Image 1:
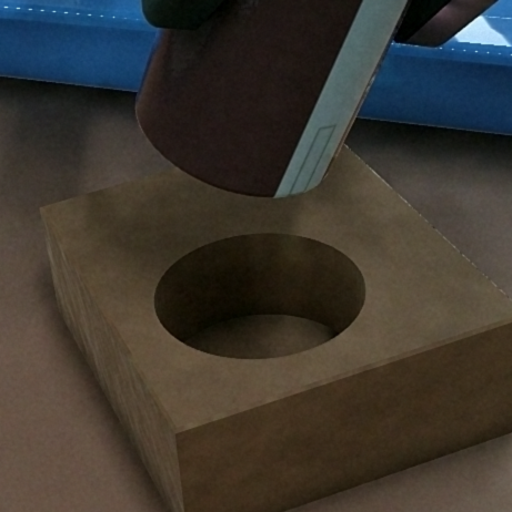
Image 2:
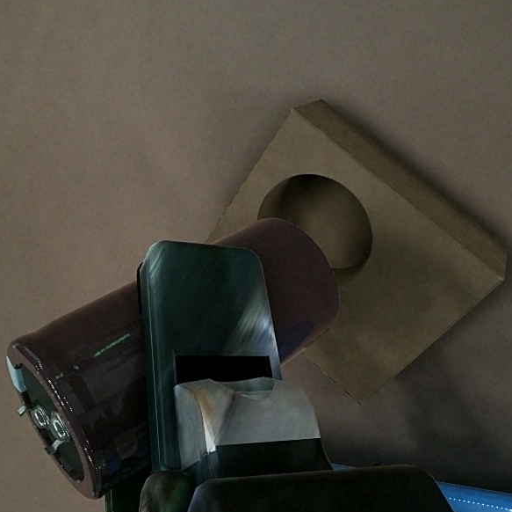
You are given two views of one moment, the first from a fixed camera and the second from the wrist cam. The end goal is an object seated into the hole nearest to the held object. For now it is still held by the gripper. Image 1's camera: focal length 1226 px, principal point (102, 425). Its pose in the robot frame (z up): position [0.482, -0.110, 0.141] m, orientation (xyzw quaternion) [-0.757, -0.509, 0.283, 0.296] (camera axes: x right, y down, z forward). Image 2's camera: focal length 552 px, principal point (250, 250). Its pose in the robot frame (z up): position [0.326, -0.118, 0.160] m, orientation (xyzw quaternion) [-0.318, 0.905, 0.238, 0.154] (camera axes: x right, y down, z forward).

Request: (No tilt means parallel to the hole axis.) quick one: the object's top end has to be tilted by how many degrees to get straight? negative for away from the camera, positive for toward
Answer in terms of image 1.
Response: -5°

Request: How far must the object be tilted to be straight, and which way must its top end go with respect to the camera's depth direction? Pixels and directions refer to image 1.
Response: 5 degrees, top end away from the camera

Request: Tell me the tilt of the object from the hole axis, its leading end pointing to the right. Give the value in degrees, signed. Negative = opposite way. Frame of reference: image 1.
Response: -22

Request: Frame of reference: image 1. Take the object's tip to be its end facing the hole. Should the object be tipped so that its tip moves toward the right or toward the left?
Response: Its tip should move toward the right.

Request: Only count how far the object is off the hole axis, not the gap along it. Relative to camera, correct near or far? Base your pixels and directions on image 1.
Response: Near

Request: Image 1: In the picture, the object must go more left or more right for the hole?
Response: More right

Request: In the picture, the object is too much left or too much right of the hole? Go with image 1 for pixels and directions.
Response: Too much left
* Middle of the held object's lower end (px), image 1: (232, 134)
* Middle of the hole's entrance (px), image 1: (258, 292)
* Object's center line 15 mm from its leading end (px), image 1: (267, 45)
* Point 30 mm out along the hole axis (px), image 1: (249, 122)
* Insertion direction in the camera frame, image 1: [0.13, 0.74, 0.67]
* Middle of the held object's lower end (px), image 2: (290, 277)
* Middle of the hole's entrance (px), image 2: (311, 234)
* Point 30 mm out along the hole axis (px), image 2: (267, 274)
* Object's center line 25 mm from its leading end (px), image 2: (207, 326)
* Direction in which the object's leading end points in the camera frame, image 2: [0.72, -0.38, 0.58]
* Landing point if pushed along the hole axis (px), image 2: (325, 241)
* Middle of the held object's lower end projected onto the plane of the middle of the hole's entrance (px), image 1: (241, 280)

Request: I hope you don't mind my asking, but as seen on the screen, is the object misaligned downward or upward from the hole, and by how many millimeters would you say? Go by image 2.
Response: Downward, 1.5 mm

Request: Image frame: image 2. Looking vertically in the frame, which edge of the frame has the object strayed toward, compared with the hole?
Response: The bottom edge

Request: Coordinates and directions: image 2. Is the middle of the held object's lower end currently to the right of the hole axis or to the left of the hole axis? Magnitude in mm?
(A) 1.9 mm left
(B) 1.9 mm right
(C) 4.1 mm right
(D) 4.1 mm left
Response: C

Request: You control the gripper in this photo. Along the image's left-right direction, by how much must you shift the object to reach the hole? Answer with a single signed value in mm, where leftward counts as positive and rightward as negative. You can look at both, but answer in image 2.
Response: +4.1 mm
